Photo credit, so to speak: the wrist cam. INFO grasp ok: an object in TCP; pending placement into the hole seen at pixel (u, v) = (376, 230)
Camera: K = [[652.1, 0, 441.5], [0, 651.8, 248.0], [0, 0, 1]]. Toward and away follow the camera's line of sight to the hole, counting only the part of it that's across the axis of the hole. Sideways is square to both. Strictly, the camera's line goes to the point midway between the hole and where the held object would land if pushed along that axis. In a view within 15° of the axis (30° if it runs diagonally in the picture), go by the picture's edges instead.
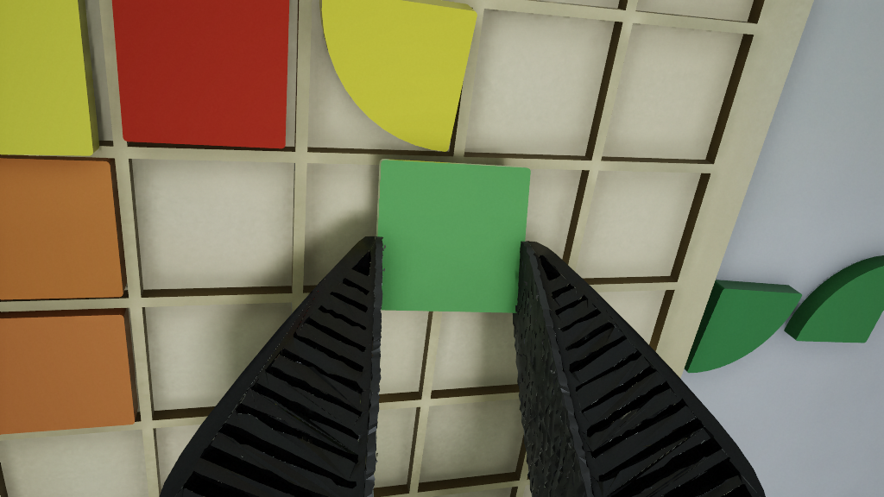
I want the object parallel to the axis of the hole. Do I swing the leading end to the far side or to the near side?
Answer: Near side
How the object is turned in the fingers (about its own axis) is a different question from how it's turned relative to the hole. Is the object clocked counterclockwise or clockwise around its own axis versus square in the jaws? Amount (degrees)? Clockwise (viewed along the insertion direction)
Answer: 0°
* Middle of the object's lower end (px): [448, 235]
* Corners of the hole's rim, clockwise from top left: [306, 161], [452, 166], [436, 290], [302, 293]
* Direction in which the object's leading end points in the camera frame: [-0.15, -0.17, 0.97]
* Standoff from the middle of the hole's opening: 13 mm
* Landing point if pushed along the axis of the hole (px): [431, 207]
